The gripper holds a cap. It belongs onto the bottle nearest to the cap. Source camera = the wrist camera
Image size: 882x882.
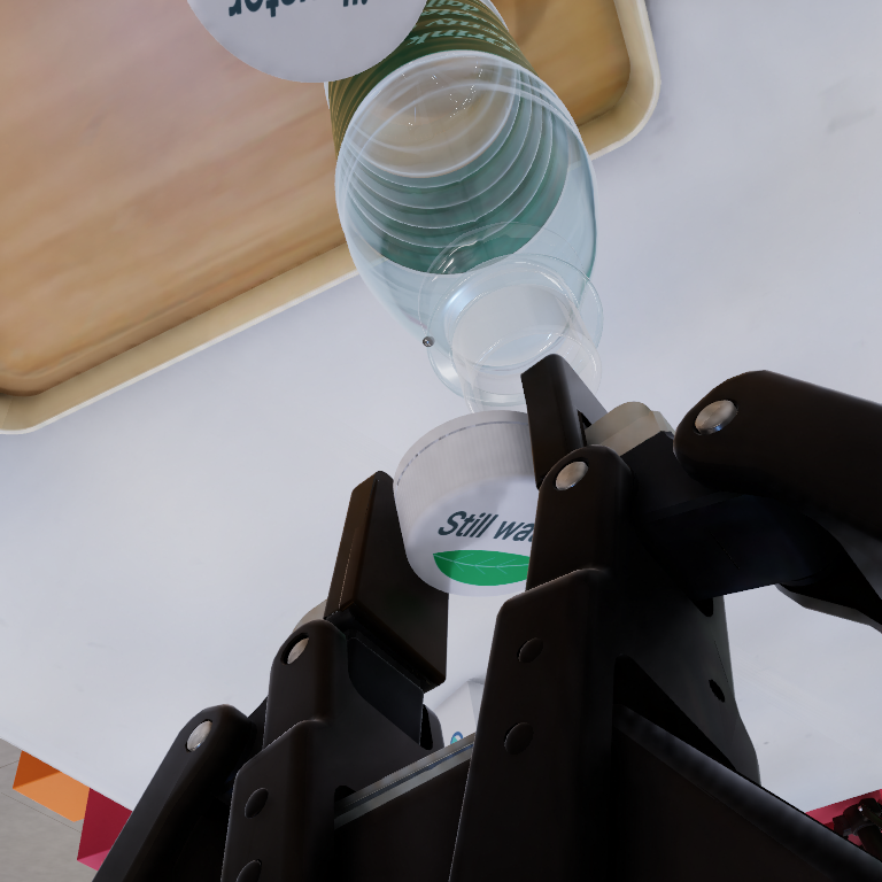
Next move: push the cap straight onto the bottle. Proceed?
Not yet. Swing the cap's tail end 2.6 degrees toward the viewer, pivoting on its leading end. Shift the cap 13 mm to the right and 9 mm toward the viewer. Then push it straight on.

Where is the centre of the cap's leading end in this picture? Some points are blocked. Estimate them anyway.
(484, 476)

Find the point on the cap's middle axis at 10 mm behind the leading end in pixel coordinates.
(494, 519)

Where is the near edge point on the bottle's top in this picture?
(519, 330)

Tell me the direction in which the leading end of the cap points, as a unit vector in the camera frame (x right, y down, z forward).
[-0.15, -0.69, 0.70]

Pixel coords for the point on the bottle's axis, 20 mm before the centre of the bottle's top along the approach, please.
(562, 461)

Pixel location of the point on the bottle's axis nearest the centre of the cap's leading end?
(546, 420)

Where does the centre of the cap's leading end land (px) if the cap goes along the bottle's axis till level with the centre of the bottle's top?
(474, 441)

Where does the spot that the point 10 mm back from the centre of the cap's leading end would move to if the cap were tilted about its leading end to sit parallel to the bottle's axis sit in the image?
(494, 517)

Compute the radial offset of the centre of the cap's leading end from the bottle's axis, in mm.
16
